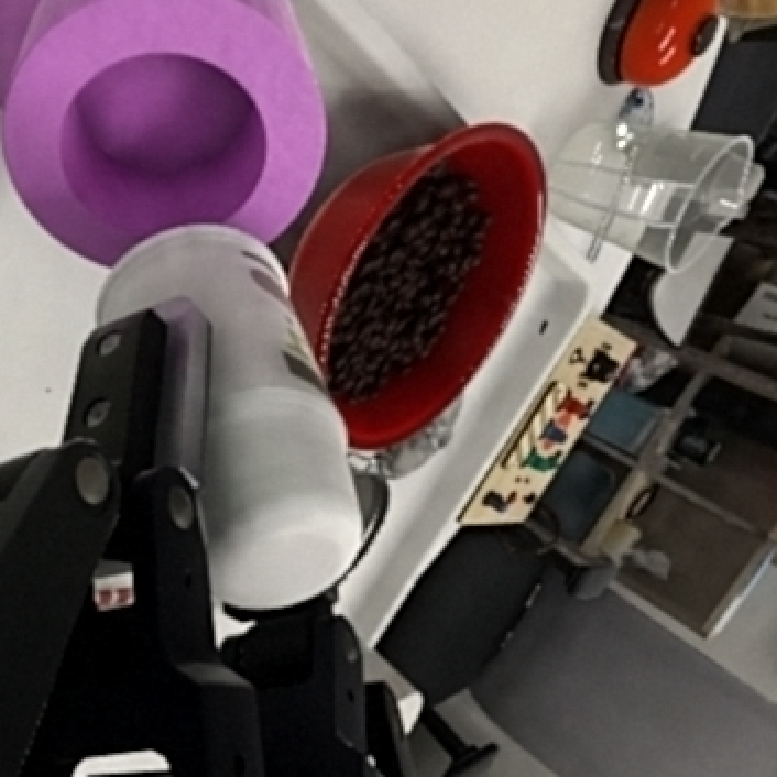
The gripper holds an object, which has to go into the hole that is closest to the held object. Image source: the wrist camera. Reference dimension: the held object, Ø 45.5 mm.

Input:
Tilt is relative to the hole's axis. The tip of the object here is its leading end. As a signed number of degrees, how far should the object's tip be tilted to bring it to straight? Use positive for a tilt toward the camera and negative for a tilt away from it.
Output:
+6.8°
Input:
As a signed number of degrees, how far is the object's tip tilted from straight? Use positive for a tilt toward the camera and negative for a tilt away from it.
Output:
-6.8°
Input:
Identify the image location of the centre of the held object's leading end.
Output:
[191, 309]
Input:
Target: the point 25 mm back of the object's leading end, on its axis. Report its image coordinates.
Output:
[216, 378]
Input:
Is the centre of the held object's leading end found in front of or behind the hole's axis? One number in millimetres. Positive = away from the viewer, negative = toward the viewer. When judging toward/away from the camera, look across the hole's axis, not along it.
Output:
30
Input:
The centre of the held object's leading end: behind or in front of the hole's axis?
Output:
Behind
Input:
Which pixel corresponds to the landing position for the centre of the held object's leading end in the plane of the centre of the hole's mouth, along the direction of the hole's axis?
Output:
[190, 258]
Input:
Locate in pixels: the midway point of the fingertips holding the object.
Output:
[222, 383]
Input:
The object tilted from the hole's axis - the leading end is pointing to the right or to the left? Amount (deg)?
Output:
10.8° left
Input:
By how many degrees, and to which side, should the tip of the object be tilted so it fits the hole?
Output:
10.8° to the right
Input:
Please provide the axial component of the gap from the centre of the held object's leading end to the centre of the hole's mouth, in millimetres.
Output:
19
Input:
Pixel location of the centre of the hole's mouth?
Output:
[163, 155]
